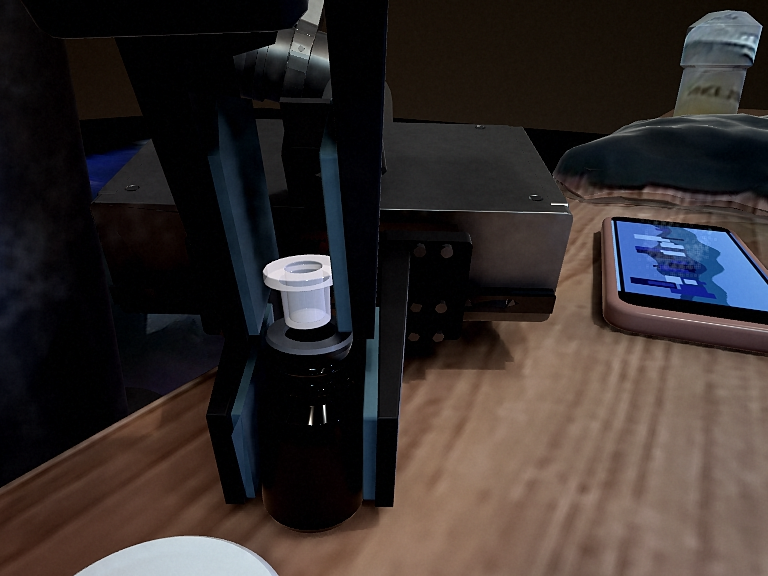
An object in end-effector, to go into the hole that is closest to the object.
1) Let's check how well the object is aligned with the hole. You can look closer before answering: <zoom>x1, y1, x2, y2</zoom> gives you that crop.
<zoom>250, 250, 360, 360</zoom>
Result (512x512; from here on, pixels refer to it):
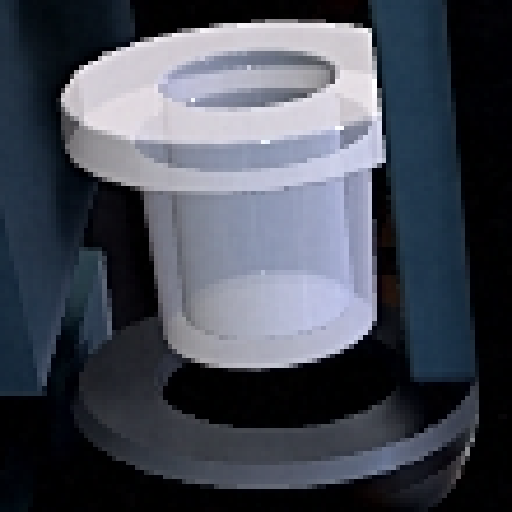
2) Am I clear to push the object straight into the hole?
No. Tilt the object's tail end 3 degrees right, pivoting on its bottom. Move the object 1.8 mm toward the camera. Then guide it straight in.
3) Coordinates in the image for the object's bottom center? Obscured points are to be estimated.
(270, 325)
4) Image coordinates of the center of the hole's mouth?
(279, 373)
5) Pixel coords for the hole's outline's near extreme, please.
(280, 426)
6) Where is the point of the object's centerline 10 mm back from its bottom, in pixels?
(252, 127)
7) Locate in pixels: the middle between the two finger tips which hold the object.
(267, 198)
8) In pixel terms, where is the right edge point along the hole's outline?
(396, 368)
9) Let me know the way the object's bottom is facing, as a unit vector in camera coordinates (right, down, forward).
[0.03, 0.93, 0.36]
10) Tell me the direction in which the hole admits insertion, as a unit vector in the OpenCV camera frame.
[-0.03, 0.93, 0.37]
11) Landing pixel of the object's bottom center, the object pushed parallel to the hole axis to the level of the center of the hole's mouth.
(271, 356)
